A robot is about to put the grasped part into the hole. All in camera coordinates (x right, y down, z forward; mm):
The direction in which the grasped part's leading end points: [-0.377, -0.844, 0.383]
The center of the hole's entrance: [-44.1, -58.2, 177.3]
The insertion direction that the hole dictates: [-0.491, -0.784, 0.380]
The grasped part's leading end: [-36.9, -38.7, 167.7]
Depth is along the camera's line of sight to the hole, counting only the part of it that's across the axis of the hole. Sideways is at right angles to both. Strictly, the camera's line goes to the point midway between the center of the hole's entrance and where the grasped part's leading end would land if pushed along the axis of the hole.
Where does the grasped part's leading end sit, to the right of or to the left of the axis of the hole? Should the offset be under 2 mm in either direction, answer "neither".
left

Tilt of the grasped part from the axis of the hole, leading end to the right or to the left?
right

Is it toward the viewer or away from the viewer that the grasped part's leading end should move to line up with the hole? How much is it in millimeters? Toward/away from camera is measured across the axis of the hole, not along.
away, 0.9 mm
